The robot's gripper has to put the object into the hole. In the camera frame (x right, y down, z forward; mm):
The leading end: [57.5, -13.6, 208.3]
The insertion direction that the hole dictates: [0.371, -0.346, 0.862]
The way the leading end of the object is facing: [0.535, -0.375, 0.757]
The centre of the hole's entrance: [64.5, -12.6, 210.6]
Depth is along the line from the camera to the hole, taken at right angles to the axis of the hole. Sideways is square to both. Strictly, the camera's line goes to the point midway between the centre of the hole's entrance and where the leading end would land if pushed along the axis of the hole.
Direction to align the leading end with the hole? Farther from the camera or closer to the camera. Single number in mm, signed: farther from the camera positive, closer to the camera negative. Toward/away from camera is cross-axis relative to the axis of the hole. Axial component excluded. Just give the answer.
0
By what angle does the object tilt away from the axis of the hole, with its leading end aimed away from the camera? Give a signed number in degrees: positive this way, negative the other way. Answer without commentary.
-6.5
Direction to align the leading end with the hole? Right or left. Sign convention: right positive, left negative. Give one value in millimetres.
6
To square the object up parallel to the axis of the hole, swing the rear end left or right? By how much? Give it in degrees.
Right, 9.3°
